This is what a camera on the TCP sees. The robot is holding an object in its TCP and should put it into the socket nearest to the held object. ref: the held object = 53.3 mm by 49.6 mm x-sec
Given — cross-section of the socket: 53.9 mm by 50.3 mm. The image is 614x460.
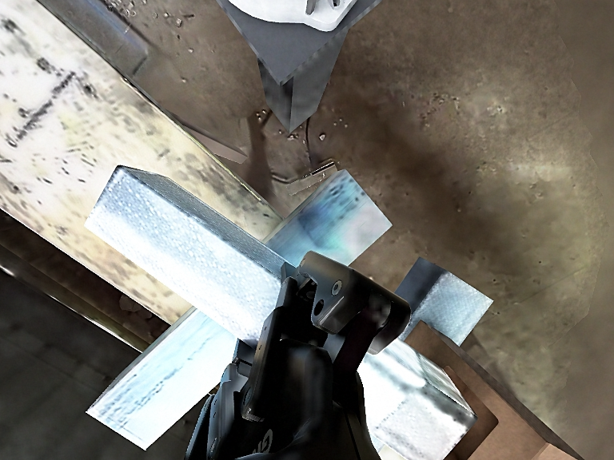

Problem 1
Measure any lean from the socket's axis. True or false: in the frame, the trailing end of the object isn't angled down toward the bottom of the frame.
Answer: True

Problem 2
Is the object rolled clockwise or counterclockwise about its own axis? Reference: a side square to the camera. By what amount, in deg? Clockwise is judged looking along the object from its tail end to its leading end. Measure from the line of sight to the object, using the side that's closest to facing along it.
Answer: Clockwise, 24.8 degrees

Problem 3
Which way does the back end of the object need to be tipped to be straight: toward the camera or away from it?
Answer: The back end needs to be tipped toward the camera.

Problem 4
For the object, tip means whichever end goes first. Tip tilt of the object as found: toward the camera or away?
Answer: As found, the tip is tilted 11.2° toward the camera.

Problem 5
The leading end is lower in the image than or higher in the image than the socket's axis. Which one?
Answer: Lower

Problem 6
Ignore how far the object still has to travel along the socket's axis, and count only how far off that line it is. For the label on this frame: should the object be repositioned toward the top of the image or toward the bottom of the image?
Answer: Top

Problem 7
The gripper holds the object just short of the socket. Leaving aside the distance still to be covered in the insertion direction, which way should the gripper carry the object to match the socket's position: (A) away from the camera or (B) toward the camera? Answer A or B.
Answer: A

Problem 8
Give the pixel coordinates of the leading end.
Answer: x=435, y=415

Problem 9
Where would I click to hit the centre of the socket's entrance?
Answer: x=448, y=414

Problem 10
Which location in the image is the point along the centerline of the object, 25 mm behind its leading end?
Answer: x=407, y=395

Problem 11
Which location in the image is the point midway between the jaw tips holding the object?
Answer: x=273, y=298

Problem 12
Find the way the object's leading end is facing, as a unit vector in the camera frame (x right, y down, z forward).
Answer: [0.82, 0.57, -0.04]

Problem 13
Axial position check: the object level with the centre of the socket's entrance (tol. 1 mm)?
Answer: No

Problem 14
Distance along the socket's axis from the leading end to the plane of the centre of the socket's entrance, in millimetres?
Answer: 14.5 mm

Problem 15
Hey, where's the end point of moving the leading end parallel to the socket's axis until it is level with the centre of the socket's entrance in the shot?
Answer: x=448, y=422

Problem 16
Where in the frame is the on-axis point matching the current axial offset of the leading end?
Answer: x=435, y=407

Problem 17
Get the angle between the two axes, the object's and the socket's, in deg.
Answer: 12.8 degrees
